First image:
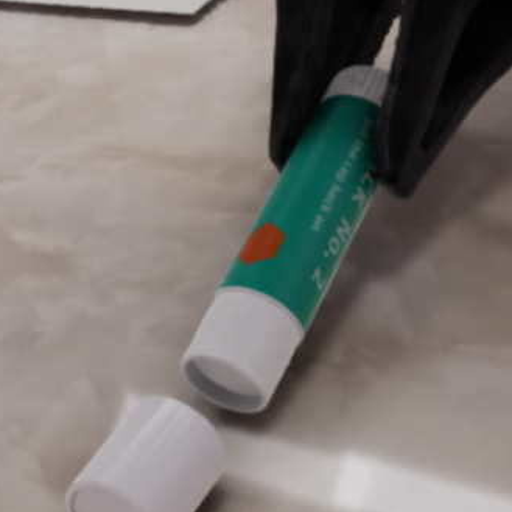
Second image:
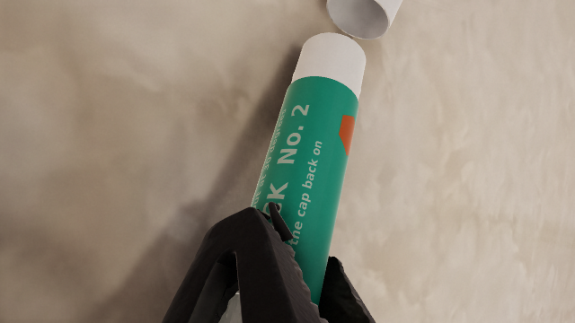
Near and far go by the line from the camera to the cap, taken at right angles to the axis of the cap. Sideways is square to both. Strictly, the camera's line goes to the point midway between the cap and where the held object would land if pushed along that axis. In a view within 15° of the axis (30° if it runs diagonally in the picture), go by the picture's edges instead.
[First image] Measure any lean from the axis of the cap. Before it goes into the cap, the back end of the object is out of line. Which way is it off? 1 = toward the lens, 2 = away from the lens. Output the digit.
1
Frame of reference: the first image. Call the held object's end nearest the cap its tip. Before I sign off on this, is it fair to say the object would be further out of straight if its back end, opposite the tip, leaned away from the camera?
No
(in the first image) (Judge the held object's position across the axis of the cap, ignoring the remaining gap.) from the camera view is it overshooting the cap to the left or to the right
to the right
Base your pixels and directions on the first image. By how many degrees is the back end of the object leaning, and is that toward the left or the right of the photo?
8.5°, toward the left.
